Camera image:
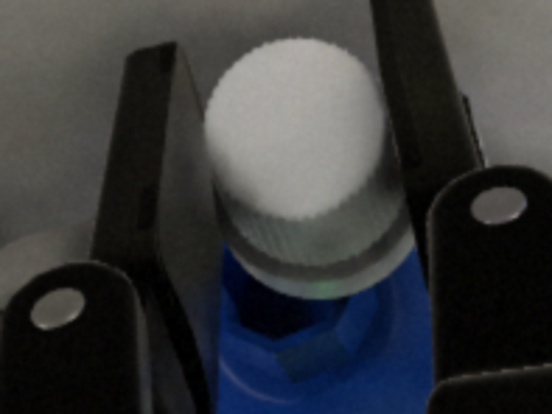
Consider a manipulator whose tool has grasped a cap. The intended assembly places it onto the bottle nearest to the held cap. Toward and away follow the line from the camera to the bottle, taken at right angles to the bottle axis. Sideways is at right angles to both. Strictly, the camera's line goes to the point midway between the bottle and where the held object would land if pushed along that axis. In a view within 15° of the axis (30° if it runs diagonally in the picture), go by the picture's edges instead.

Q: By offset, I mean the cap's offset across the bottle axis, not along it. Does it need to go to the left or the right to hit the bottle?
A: left
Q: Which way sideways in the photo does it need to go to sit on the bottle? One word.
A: left
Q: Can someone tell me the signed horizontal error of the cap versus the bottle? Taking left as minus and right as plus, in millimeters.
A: +8.5 mm
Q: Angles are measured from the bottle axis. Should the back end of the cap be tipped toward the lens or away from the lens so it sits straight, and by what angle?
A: Away from the lens, 9°
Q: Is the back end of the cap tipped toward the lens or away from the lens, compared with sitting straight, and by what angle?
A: Toward the lens, 9°
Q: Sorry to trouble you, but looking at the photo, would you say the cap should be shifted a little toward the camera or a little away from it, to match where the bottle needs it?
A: toward
